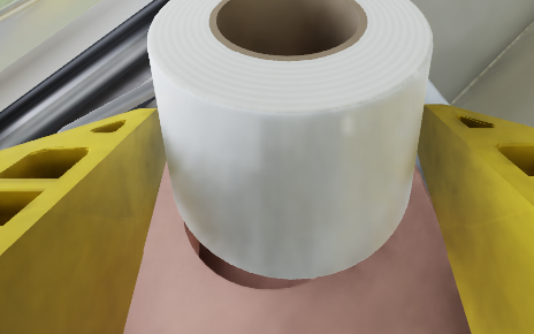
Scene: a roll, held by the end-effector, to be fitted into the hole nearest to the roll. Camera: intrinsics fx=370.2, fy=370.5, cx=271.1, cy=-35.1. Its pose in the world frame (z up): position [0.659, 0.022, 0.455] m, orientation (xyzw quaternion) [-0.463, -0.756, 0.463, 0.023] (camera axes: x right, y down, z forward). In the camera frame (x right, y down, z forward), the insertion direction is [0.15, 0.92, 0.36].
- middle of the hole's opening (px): (276, 178)
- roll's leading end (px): (289, 148)
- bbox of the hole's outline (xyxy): [183, 108, 374, 289]
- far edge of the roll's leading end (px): (273, 75)
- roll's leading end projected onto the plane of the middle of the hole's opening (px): (301, 217)
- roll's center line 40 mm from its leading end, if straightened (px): (266, 23)
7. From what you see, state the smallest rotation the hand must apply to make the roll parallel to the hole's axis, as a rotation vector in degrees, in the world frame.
[5, 5, 2]
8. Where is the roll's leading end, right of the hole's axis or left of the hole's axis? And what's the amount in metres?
right, 0.005 m
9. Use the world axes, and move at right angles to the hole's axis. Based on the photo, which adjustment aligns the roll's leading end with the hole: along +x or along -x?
-x
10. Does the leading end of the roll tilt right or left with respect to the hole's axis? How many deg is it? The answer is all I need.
left, 7°
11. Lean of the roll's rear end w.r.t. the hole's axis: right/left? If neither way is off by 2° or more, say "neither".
right
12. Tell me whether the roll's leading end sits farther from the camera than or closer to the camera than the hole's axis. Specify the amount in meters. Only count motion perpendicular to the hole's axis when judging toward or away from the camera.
closer, 0.015 m
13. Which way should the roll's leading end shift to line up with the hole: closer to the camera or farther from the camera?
farther
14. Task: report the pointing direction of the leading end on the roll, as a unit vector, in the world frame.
[0.45, -0.09, -0.89]
